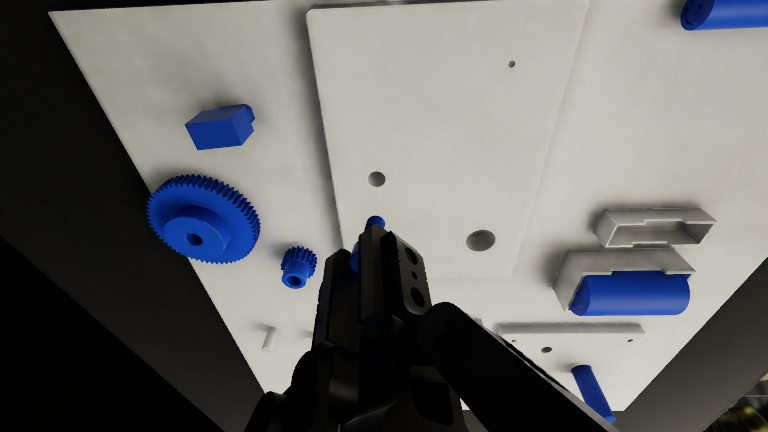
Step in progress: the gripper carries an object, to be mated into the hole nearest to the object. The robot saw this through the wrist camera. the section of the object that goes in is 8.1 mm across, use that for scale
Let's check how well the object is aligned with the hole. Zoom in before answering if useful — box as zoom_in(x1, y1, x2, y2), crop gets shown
zoom_in(320, 150, 420, 250)
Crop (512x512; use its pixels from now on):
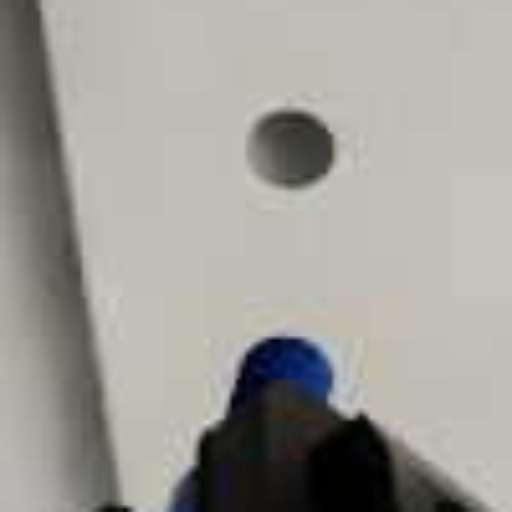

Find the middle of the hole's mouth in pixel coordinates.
[289, 150]

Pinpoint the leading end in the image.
[286, 373]

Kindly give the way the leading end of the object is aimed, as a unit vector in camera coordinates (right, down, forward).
[0.11, -0.52, 0.85]

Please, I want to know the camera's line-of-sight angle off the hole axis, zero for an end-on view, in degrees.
31.4

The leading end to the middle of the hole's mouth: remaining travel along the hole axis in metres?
0.0328 m

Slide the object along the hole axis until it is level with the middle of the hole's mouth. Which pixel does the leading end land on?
[300, 169]

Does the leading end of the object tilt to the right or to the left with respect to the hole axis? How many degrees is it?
Hard to tell from this view: probably between 17.0 degrees left and 12.0 degrees right. I'd look again from closer, or from another side.

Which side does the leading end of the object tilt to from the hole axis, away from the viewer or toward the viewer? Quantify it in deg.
Can't tell exactly from this view: somewhere between 9.0 degrees toward and 20.0 degrees away. I'd look again from closer, or from another side.
